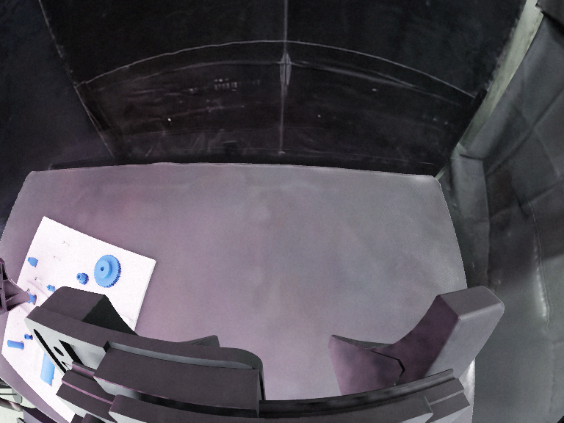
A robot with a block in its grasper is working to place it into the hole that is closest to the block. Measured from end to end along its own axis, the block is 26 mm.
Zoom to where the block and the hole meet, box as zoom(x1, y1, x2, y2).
zoom(0, 260, 100, 360)
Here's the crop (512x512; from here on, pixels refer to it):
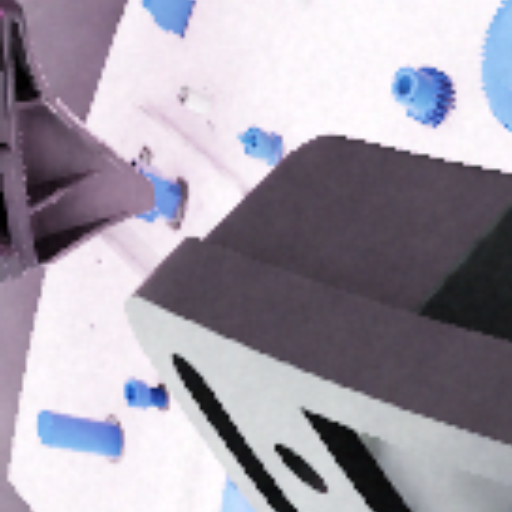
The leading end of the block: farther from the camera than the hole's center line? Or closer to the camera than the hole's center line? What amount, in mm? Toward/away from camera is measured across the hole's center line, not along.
Unclear from this view: probably between 2.0 mm closer and 11.0 mm farther. A closer look or another angle would help.
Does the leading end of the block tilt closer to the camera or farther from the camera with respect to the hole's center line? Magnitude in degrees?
Hard to tell from this view: probably between 21° closer and 8° farther. A closer look or another angle would help.
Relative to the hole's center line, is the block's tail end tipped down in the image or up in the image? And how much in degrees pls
Unclear from this view: probably between 26° up and 3° down. A closer look or another angle would help.
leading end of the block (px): (173,202)
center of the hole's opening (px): (178,204)
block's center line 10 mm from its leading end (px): (157,196)
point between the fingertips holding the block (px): (145,186)
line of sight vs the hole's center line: 54°
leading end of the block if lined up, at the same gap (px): (174,202)
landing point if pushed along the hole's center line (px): (178,204)
